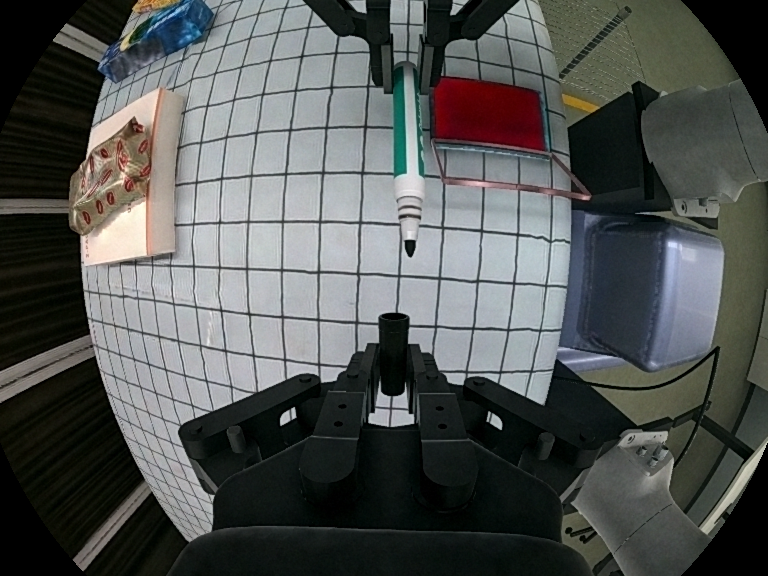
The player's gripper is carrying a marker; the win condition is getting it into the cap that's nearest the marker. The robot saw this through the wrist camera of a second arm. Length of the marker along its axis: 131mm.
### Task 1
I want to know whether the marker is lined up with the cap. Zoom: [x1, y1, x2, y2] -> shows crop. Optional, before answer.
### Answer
[330, 170, 500, 340]
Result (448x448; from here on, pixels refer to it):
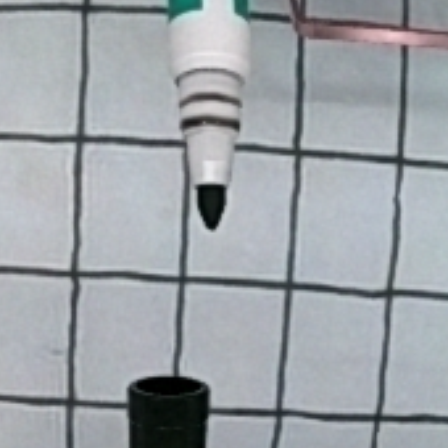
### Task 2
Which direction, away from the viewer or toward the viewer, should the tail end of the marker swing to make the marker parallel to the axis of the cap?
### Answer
Toward
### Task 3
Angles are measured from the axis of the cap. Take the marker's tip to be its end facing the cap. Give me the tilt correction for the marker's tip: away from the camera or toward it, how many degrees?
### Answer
Away from the camera, 16°
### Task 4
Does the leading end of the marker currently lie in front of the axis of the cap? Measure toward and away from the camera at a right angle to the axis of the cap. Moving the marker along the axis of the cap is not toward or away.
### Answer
Yes
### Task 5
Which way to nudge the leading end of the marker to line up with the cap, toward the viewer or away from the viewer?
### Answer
Away
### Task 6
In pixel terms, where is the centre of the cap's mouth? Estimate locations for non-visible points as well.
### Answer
(168,385)
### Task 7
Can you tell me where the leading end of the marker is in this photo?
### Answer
(211,230)
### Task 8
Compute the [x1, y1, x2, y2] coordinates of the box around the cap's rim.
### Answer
[135, 376, 201, 395]
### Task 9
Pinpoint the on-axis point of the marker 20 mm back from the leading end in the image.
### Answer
(210,126)
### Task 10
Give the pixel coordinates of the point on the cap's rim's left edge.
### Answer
(135,384)
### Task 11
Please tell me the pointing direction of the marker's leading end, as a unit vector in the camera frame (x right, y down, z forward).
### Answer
[-0.01, 0.99, -0.11]
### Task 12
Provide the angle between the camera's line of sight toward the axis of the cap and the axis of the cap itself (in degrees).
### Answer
74°
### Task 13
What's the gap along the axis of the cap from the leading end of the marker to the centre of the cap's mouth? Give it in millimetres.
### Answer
30.3 mm
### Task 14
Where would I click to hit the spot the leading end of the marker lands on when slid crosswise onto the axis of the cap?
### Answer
(170,228)
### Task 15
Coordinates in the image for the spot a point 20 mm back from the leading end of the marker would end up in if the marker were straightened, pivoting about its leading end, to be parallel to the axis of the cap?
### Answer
(212,120)
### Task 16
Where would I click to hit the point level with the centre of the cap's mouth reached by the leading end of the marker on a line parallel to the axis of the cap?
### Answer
(208,391)
